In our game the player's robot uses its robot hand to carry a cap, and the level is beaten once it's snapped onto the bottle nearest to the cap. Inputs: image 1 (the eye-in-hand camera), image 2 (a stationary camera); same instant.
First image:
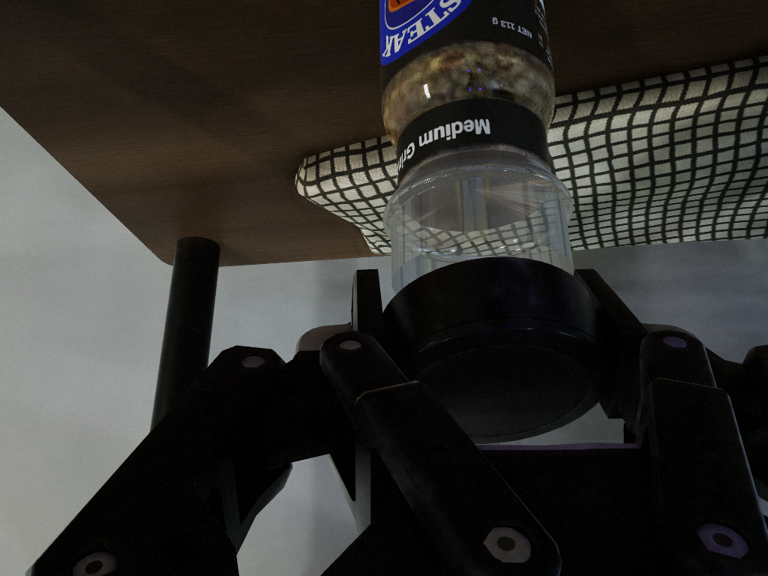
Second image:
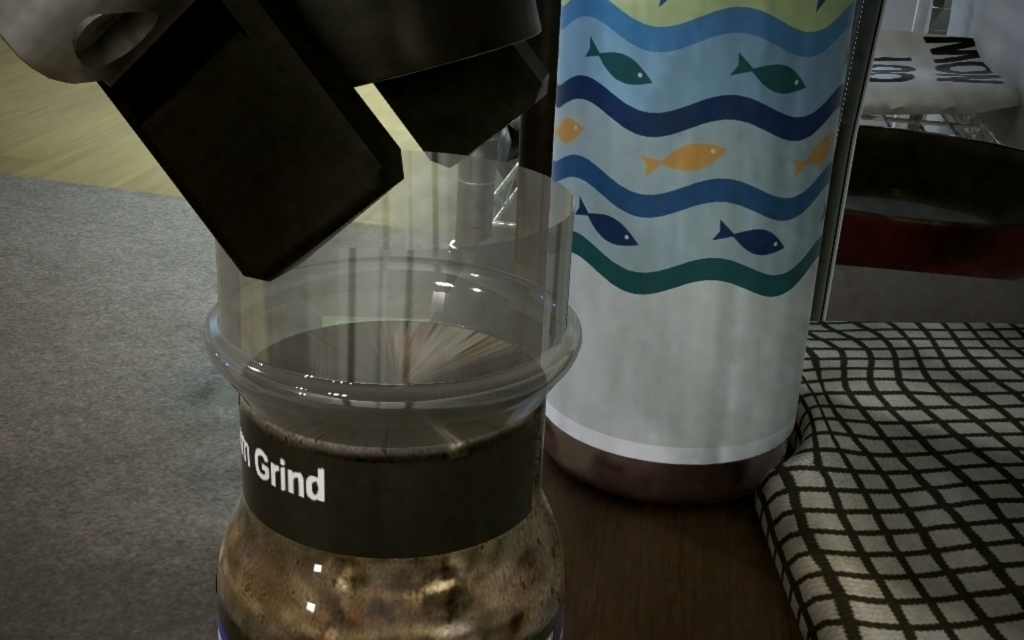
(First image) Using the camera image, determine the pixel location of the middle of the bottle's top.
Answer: (476, 225)
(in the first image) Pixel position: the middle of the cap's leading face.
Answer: (484, 326)
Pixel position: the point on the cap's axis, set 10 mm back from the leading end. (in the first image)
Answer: (489, 361)
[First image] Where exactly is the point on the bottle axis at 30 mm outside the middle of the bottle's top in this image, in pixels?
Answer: (484, 327)
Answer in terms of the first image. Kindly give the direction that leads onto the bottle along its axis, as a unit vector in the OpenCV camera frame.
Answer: [-0.01, -0.92, 0.39]
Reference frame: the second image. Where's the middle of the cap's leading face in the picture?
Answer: (345, 77)
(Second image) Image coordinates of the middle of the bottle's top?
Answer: (395, 313)
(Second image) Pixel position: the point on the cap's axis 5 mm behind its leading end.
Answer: (335, 38)
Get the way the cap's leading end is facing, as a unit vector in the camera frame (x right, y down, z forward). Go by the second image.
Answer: [0.22, 0.94, 0.27]
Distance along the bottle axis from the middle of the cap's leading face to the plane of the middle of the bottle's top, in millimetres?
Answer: 32.3 mm
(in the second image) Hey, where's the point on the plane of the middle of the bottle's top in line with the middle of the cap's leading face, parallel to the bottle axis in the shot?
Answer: (347, 309)
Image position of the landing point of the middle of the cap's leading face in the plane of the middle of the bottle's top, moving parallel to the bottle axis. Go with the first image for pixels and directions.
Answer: (475, 212)
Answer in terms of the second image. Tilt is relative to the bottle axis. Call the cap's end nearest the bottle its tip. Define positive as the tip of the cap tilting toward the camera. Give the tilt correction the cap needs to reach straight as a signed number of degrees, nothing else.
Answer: -7
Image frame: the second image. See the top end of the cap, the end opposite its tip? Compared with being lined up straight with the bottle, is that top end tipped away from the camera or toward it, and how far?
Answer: Away from the camera, 7 degrees.
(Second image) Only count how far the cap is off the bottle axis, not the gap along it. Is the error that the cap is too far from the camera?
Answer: Yes
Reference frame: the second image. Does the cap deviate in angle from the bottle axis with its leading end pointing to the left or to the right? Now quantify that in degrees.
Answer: 15 degrees right
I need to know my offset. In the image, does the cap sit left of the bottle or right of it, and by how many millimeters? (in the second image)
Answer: Left of it, 6.7 mm
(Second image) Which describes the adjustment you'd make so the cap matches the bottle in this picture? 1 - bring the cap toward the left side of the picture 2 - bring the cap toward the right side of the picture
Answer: 2
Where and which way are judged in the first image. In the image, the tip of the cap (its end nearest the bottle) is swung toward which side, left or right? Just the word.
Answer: left
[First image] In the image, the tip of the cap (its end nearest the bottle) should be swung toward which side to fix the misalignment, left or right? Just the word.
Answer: right
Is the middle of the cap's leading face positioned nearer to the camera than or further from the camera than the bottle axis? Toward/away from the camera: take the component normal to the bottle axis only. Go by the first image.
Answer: Nearer
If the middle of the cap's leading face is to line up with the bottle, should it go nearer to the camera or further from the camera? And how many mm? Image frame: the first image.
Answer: 6.8 mm further
